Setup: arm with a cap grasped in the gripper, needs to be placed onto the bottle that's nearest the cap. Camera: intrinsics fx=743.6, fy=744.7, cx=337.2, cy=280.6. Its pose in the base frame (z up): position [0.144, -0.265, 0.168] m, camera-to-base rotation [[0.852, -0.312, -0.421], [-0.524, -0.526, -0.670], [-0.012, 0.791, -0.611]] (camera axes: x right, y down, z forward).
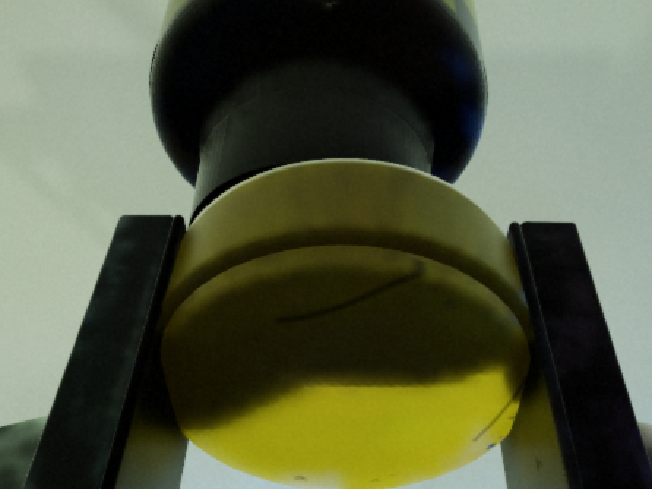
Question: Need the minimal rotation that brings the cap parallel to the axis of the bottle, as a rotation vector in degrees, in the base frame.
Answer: [6, -3, 0]

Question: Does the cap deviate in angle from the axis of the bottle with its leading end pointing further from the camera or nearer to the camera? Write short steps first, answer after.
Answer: If it were straight, the cap would be seen about 54° from end-on
It's seen about 47° from end-on
Its back end leans 54 - 47 = 7° nearer to the camera, so its leading end points further from the camera
Final answer: Further

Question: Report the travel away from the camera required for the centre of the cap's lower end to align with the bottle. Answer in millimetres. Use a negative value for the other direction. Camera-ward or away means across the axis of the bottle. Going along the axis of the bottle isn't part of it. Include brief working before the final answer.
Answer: Leading end at (344, 297), bottle at (311, 254)
Gap along the axis ≈ 8.6 mm
Pushed straight on, it lands at (345, 241)
Its miss has a component of 13.6 px nearer to the camera
Scale that way ≈ 5.13 px/mm
Offset = 13.6 / 5.13 = 2.7 mm
Final answer: +2.7

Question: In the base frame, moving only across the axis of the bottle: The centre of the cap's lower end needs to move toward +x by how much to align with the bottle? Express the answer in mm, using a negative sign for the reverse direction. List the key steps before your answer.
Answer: Move to the right ≈ -4.2 mm, along [0.84, -0.55, 0.00]
Move further from the camera ≈ 2.6 mm, along [-0.55, -0.84, 0.00]
x: -4.2 × 0.84 + 2.6 × -0.55 = -5.0 mm
Final answer: -5.0

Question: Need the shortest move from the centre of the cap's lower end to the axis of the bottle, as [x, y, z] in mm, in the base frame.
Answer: [-4.9, 0.1, 0.0]

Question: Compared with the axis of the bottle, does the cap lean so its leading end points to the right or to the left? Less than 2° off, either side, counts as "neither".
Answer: neither
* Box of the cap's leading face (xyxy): [173, 158, 517, 397]
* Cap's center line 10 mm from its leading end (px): (344, 364)
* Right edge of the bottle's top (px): (436, 257)
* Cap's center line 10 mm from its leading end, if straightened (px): (344, 370)
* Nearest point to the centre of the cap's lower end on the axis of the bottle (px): (309, 309)
